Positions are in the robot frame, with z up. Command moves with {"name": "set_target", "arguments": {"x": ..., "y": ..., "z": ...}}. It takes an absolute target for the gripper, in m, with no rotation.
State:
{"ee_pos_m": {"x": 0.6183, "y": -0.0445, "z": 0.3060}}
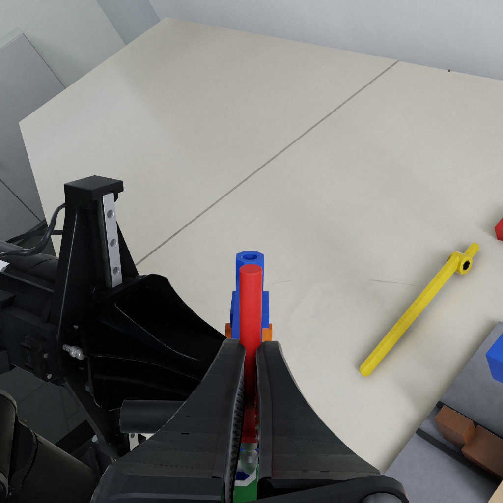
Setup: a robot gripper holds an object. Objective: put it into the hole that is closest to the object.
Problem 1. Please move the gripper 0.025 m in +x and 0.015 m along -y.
{"name": "set_target", "arguments": {"x": 0.6433, "y": -0.0595, "z": 0.3060}}
